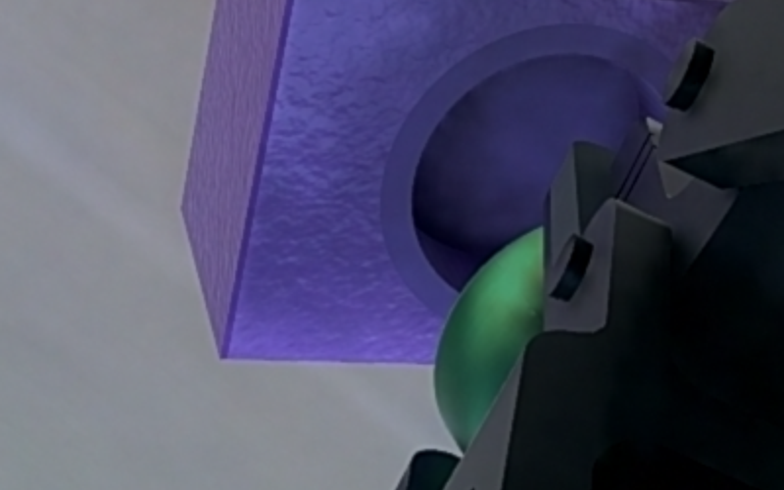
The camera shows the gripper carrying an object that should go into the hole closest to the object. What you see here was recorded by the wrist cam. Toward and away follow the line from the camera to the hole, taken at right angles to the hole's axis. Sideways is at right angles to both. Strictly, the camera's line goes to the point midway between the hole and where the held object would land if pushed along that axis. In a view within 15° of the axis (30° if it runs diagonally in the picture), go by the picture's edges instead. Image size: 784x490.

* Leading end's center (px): (569, 341)
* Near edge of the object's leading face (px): (502, 242)
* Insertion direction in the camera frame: [-0.31, -0.36, 0.88]
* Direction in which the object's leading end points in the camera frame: [-0.39, -0.37, 0.84]
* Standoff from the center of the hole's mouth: 25.5 mm
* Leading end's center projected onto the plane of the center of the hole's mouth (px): (499, 229)
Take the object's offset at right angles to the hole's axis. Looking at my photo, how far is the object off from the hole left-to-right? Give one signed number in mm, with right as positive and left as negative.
-7.9 mm
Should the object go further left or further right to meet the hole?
right
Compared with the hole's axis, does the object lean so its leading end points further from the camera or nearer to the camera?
Nearer
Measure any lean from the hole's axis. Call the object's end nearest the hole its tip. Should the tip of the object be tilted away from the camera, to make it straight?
Yes
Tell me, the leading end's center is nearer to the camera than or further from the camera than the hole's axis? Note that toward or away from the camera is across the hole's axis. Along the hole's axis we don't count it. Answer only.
Further
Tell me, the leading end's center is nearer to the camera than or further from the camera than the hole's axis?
Further
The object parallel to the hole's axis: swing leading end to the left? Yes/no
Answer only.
No
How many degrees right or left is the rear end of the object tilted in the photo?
3.5° right.
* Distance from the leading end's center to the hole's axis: 7.9 mm
